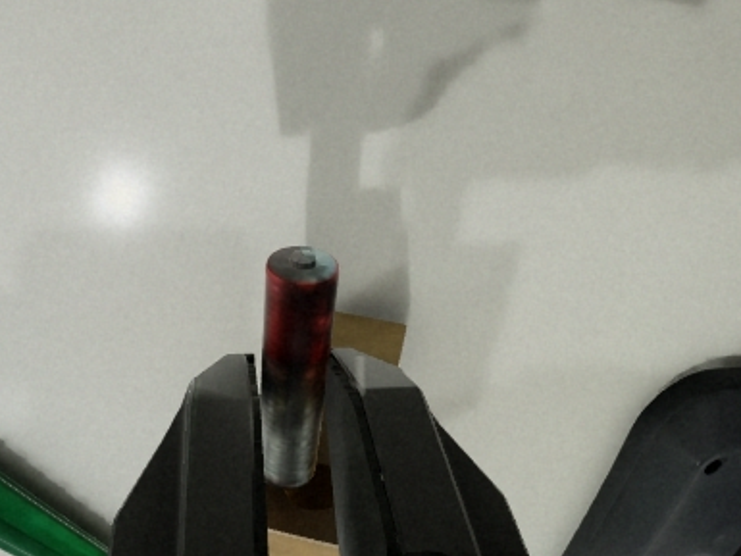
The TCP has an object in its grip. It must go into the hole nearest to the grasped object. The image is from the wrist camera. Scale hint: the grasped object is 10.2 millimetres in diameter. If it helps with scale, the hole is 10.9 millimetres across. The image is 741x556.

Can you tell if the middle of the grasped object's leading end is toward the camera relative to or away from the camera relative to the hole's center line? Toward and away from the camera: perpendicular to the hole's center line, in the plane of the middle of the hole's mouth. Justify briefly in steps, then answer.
Leading end at (285, 470), hole at (314, 486)
Gap along the axis ≈ 1.3 mm
Pushed straight in, it lands at (285, 474)
Its miss has a component of 8.8 px away from the camera
Scale that way ≈ 4.31 px/mm
Offset = 8.8 / 4.31 = 2.0 mm
Answer: away

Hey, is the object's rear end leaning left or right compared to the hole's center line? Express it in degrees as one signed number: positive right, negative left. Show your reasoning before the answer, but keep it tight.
Leading end at (285, 470)
30 mm back along its center line: (296, 338)
If it were straight, that would be at (294, 340)
The difference has a component of 2.6 px right
At about 6.73 px/mm, that's 2.6 / 6.73 = 0.4 mm
Its rear end leans asin(0.4 / 30) = 1° that way, so its leading end points left
Answer: 1

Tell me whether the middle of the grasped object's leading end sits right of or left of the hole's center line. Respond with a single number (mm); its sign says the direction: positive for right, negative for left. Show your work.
Leading end at (285, 470), hole at (314, 486)
Gap along the axis ≈ 1.3 mm
Pushed straight in, it lands at (285, 474)
Its miss has a component of 30.1 px left
Scale that way ≈ 5.63 px/mm
Offset = 30.1 / 5.63 = 5.3 mm
Answer: -5.3
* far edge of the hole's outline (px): (316, 463)
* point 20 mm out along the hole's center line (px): (323, 406)
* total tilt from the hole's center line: 1°
